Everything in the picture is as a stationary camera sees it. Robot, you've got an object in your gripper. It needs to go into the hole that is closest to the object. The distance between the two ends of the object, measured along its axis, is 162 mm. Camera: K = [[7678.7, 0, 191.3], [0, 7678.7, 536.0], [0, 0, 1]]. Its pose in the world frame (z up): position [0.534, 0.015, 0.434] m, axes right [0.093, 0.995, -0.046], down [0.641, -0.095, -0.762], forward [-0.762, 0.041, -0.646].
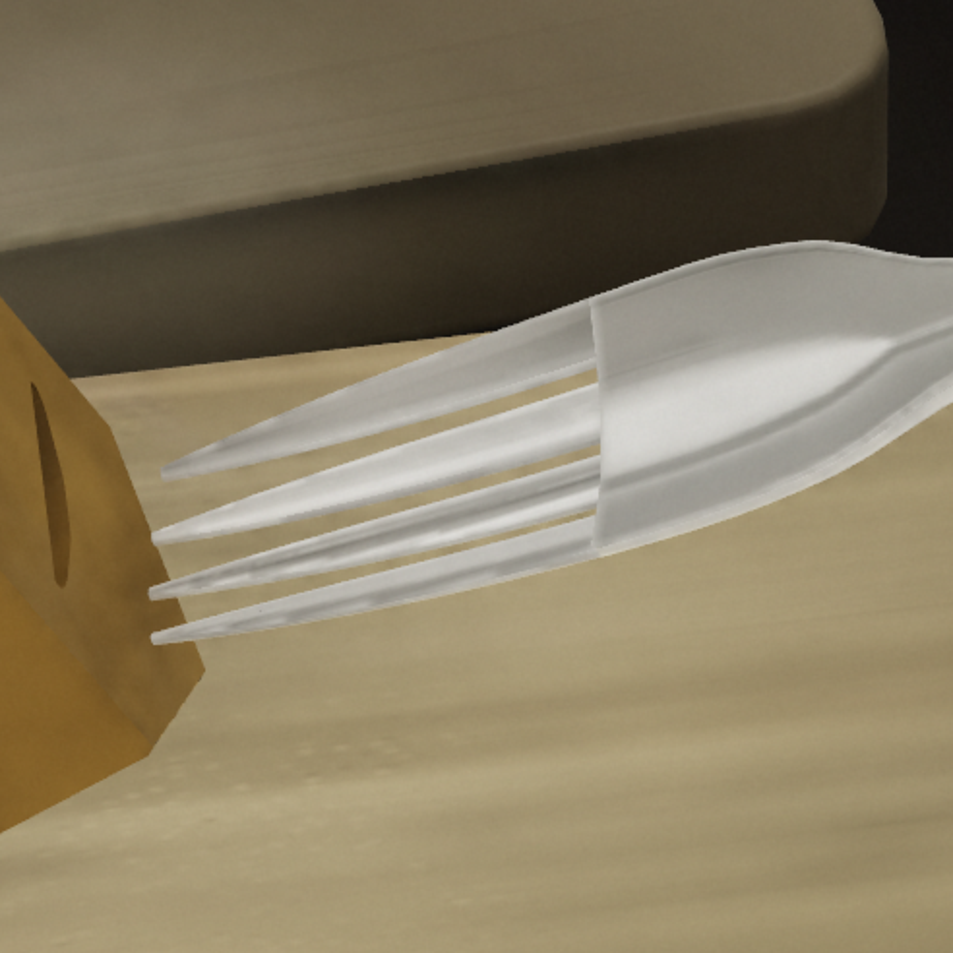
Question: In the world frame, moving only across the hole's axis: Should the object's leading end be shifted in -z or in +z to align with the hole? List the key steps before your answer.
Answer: Move down in the image ≈ -7.7 mm, along [0.60, 0.39, -0.70]
Move away from the camera ≈ 2.1 mm, along [-0.80, 0.29, -0.53]
z: -7.7 × -0.7 + 2.1 × -0.53 = 4.3 mm
So: +z
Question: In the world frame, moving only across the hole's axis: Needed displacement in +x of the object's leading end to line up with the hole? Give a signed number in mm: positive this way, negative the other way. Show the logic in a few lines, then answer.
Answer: Move down in the image ≈ -7.7 mm, along [0.60, 0.39, -0.70]
Move away from the camera ≈ 2.1 mm, along [-0.80, 0.29, -0.53]
x: -7.7 × 0.6 + 2.1 × -0.8 = -6.3 mm
So: -6.3
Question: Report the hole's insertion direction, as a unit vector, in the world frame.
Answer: [0.00, -0.87, -0.48]
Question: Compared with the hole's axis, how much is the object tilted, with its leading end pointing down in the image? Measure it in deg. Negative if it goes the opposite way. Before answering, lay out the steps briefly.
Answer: Leading end at [149, 563]
50 mm back along its center line: [787, 379]
If it were straight, that would be at [742, 246]
The difference has a component of 137.8 px down in the image
At about 14.05 px/mm, that's 137.8 / 14.05 = 9.8 mm
Its back end leans asin(9.8 / 50) = 11° that way, so its leading end points up in the image
So: -11
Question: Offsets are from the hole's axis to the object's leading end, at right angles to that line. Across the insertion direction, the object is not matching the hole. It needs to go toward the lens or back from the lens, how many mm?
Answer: Back from the lens, 2.1 mm.
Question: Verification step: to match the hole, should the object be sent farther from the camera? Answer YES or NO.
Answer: YES
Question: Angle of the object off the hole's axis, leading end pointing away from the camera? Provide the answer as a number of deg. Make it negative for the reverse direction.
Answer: 4
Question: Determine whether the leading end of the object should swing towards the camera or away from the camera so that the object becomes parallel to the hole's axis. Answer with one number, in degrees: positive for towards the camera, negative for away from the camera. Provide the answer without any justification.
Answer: 4
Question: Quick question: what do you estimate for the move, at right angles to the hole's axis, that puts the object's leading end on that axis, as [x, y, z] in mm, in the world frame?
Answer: [-6.4, -2.4, 4.3]
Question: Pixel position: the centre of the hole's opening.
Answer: [55, 494]
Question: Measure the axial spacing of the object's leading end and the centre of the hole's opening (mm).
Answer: 4.5 mm
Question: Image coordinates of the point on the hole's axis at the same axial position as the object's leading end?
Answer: [106, 466]
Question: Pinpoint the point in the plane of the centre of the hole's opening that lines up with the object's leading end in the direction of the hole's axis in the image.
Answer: [97, 590]
